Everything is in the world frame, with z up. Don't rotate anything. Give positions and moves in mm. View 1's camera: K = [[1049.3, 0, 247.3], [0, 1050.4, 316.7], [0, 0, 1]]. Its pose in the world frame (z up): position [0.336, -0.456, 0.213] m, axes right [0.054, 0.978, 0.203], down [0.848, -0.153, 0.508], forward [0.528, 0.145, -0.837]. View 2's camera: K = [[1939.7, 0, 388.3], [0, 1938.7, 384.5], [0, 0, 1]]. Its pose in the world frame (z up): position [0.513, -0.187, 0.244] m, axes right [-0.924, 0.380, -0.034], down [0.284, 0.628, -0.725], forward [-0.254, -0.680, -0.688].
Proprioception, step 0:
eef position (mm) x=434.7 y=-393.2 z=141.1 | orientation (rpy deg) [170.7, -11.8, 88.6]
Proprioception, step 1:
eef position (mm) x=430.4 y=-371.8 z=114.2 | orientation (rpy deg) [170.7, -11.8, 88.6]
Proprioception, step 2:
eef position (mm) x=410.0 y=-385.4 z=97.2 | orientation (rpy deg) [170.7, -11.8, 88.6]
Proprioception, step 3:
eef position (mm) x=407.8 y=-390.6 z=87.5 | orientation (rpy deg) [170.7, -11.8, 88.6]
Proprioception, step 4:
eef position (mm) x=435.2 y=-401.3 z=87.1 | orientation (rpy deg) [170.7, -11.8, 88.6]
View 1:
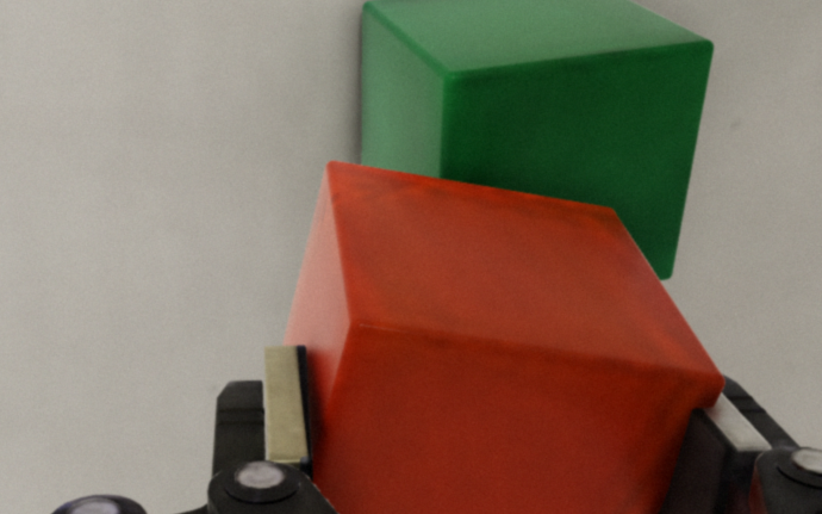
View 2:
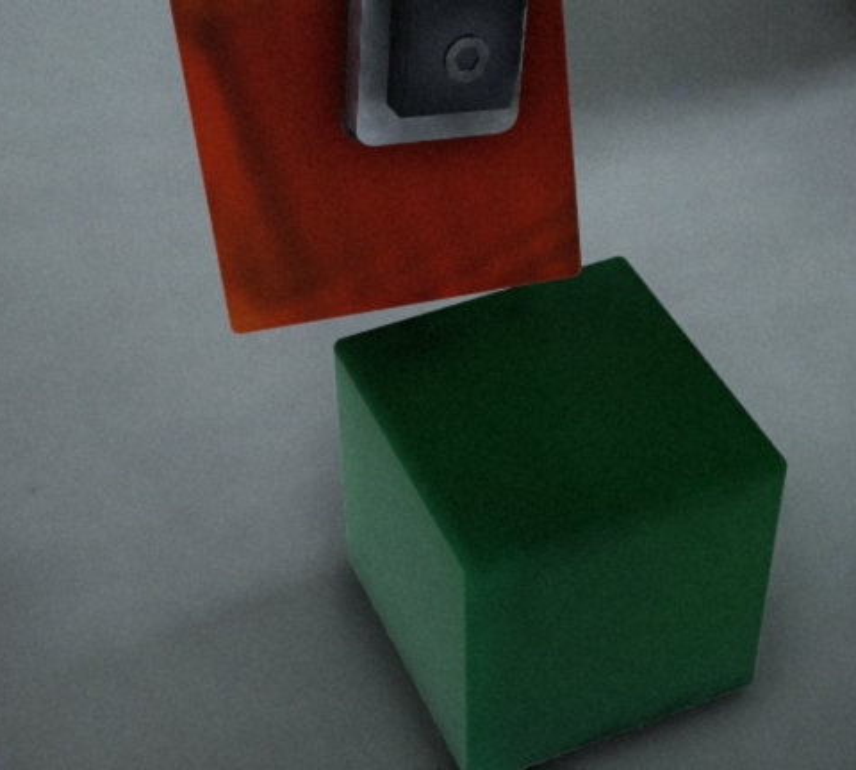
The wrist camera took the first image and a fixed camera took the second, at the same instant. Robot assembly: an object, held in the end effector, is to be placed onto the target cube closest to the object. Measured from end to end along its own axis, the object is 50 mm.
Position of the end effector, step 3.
x=407.8 y=-390.6 z=87.5
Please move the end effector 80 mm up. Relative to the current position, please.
x=0.0 y=0.0 z=80.0
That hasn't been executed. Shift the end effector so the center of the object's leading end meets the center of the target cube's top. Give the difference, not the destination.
x=-12.8 y=31.0 z=-12.8
